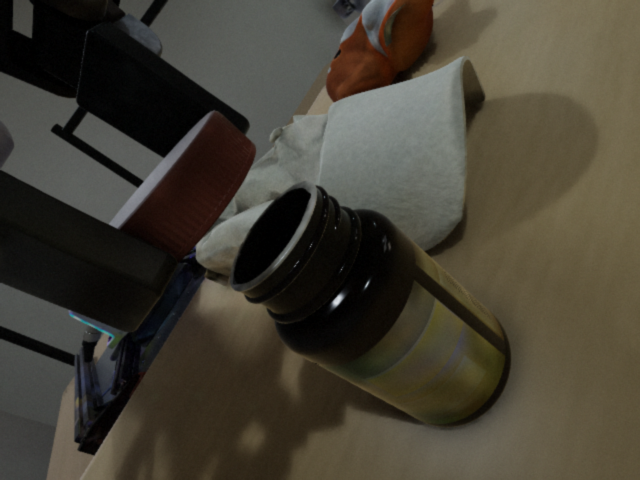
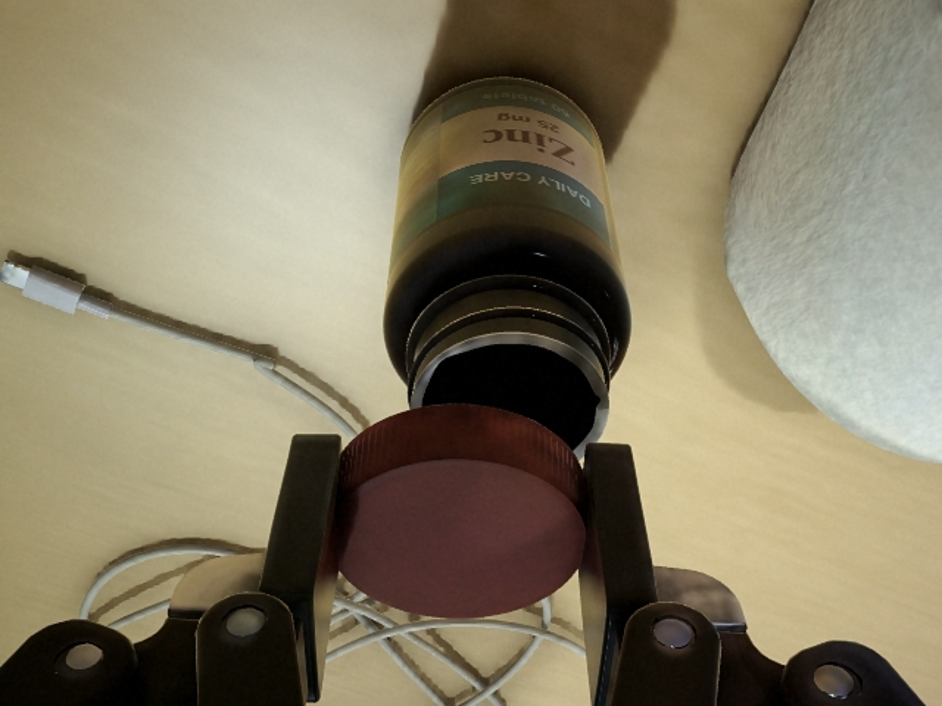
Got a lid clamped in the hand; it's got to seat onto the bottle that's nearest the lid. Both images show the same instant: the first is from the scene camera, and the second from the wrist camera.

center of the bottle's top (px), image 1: (269, 232)
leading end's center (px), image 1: (194, 212)
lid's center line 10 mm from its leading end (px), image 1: (154, 183)
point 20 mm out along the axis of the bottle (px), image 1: (205, 186)
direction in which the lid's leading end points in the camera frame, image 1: [0.66, 0.58, 0.48]
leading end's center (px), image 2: (458, 491)
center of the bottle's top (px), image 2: (509, 413)
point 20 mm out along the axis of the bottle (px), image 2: (512, 496)
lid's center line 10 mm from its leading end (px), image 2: (457, 541)
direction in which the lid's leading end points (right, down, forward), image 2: [0.00, -0.68, 0.73]
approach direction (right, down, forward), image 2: [0.01, -0.63, 0.78]
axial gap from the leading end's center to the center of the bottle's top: 19.3 mm
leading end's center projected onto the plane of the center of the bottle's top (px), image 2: (459, 412)
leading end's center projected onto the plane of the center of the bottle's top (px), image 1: (261, 257)

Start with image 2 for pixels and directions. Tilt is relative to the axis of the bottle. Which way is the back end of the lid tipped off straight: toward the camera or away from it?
The back end is tipped away from the camera.

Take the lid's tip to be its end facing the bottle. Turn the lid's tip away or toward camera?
away
